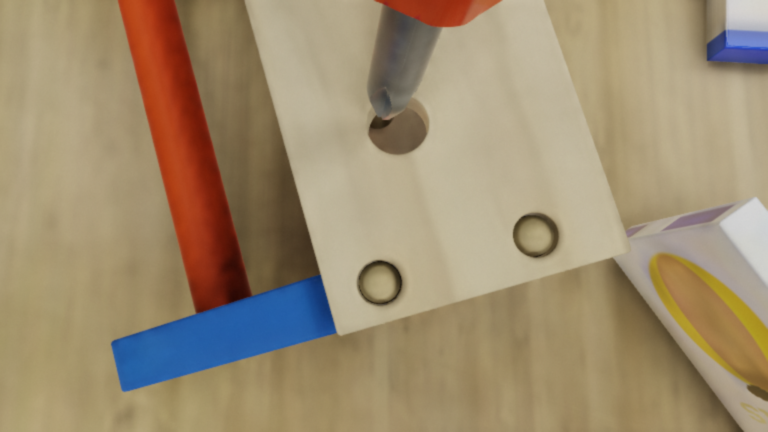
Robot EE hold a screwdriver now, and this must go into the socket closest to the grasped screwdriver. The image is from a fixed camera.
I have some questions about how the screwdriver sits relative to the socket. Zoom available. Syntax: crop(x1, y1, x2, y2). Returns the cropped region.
crop(290, 60, 460, 230)
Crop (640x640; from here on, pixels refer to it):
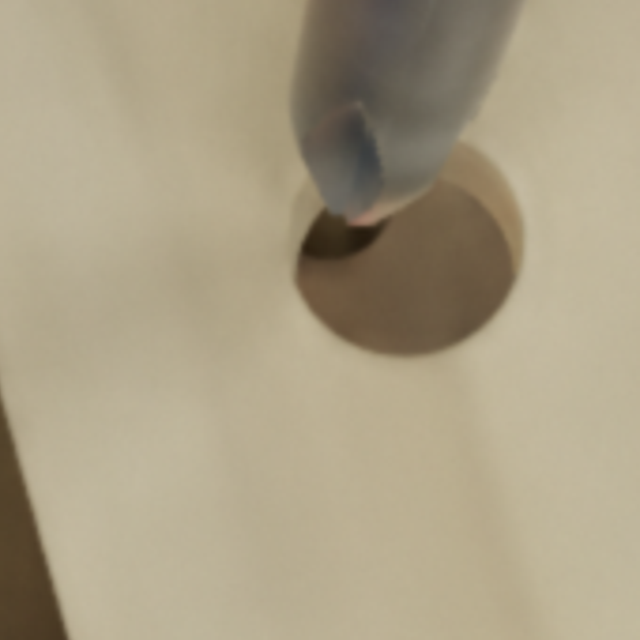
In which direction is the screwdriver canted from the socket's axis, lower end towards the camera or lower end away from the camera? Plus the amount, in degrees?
6° towards
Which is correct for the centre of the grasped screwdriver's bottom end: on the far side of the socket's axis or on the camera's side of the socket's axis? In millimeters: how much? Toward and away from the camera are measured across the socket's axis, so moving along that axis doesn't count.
1 mm to the far side
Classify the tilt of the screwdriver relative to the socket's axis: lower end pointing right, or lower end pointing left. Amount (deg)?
9° left
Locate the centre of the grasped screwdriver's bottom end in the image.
(356, 194)
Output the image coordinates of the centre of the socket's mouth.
(404, 239)
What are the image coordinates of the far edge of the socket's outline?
(399, 125)
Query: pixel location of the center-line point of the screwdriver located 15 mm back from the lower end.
(391, 75)
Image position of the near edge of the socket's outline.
(409, 354)
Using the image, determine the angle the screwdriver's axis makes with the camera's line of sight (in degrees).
25
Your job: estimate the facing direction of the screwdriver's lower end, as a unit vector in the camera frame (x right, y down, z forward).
[-0.12, 0.23, 0.97]
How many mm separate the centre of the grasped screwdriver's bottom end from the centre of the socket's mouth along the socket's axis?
8 mm
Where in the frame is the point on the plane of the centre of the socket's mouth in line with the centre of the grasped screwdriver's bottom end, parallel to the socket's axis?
(359, 232)
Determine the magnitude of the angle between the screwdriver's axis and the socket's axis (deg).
11
